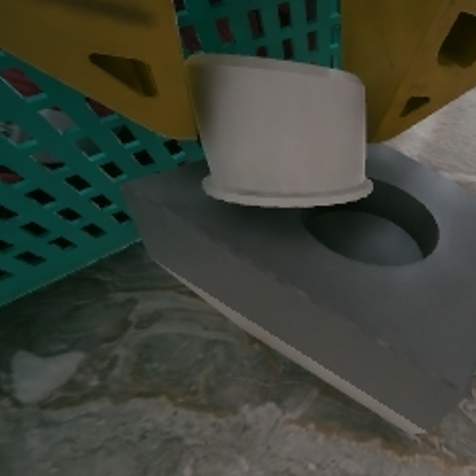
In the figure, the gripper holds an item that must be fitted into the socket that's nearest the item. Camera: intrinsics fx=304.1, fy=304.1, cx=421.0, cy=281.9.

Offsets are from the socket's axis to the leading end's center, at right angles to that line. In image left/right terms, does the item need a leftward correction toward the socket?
No
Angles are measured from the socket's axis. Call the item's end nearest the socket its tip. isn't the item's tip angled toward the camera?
yes
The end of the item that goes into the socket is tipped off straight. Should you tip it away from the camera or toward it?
away
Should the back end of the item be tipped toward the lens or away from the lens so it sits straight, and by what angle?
Toward the lens, 19°
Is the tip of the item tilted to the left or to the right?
The tip is tilted to the right.
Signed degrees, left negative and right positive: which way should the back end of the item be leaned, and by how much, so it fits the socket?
+11°
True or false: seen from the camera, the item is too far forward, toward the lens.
True
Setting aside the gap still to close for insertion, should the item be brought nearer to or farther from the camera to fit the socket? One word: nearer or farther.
farther
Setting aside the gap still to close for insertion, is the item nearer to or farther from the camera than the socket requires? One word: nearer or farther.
nearer
